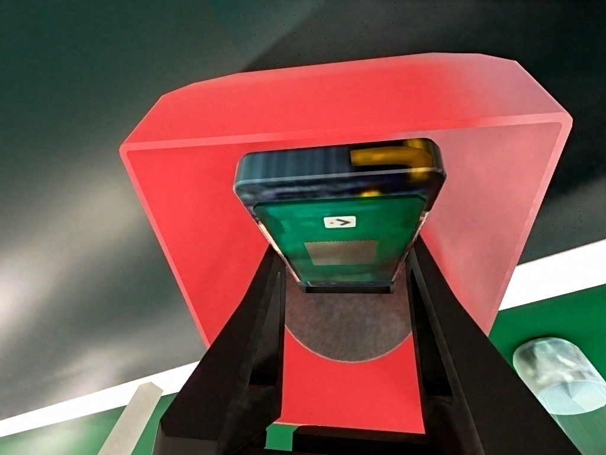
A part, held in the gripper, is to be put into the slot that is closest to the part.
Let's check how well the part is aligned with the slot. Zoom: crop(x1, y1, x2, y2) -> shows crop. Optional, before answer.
crop(210, 120, 450, 360)
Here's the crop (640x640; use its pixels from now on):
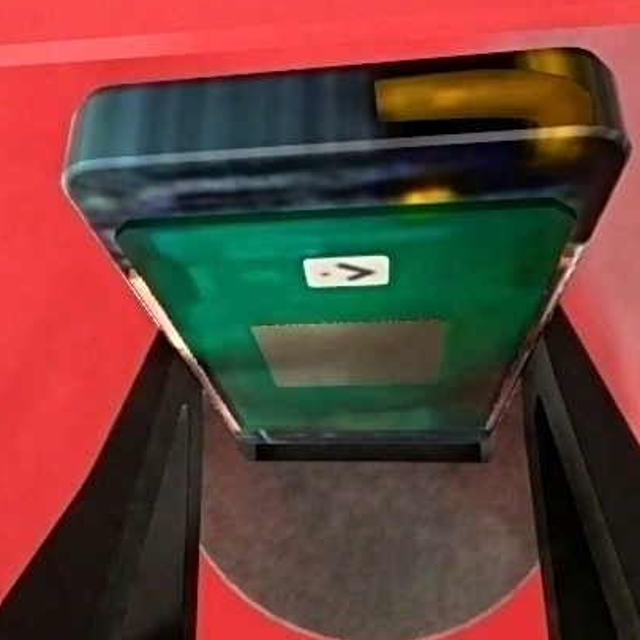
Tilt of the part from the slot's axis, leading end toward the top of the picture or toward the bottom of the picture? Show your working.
Leading end at [360, 420]
50 mm back along its center line: [351, 339]
If it were straight, that would be at [352, 355]
The difference has a component of 15.4 px toward the top of the picture
At about 5.69 px/mm, that's 15.4 / 5.69 = 2.7 mm
Its tail end leans asin(2.7 / 50) = 3° that way, so its leading end points toward the bottom of the picture
Final answer: Down
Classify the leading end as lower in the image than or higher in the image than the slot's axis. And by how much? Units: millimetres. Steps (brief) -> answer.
Leading end at [360, 420], slot at [362, 424]
Gap along the axis ≈ 6.0 mm
Pushed straight in, it lands at [361, 426]
Its miss has a component of 2.4 px toward the bottom of the picture
Scale that way ≈ 4.23 px/mm
Offset = 2.4 / 4.23 = 0.6 mm
Final answer: Lower, 0.6 mm
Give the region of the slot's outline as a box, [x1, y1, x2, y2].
[236, 386, 497, 462]
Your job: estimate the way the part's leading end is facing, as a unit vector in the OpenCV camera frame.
[0.16, 0.43, 0.89]
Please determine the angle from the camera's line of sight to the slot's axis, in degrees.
12 degrees
